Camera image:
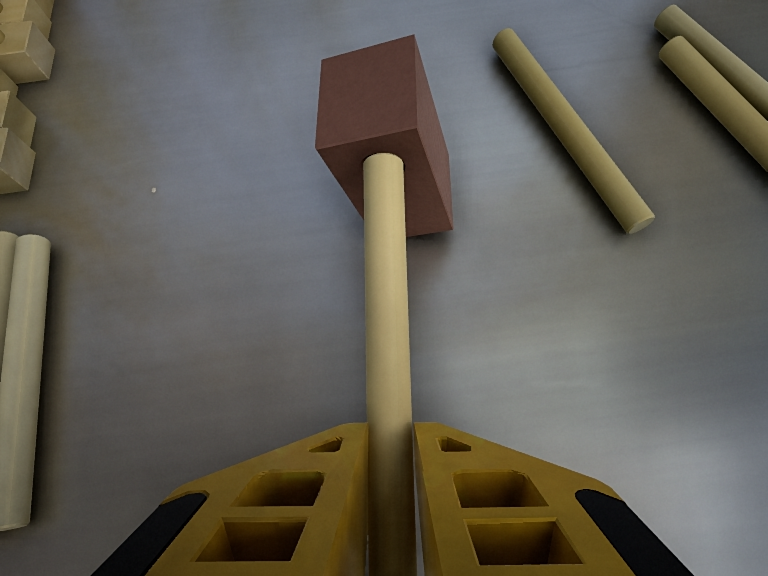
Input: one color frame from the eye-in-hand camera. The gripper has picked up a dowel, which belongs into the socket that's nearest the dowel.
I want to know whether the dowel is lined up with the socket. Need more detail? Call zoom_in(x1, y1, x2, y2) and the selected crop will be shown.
zoom_in(260, 40, 520, 300)
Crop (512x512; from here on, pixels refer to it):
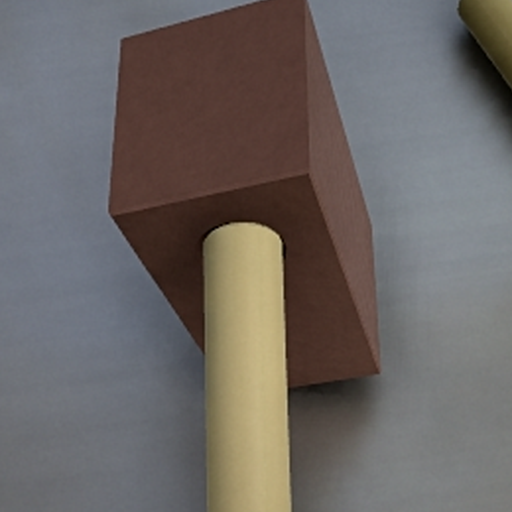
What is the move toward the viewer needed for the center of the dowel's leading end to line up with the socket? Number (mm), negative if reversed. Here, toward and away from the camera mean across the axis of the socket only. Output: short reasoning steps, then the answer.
Leading end at (242, 240), socket at (240, 252)
Gap along the axis ≈ 5.1 mm
Pushed straight in, it lands at (242, 205)
Its miss has a component of 46.4 px toward the viewer
Scale that way ≈ 5.27 px/mm
Offset = 46.4 / 5.27 = 8.8 mm
So: -8.8
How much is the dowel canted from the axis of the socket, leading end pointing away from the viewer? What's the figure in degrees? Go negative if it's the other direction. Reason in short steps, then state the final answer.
If it were straight, the dowel would be seen about 52° from end-on
It's seen about 62° from end-on
Its tail end leans 62 - 52 = 10° away from the viewer, so its leading end points toward the viewer
So: -10
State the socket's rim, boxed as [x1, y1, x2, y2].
[195, 222, 286, 279]
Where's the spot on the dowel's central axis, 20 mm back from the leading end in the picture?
(246, 403)
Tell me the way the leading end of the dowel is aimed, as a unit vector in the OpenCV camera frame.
[-0.02, -0.97, 0.23]
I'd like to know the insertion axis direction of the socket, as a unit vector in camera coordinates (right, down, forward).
[0.00, -0.92, 0.39]
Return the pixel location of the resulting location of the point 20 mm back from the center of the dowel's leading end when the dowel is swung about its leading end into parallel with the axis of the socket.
(241, 390)
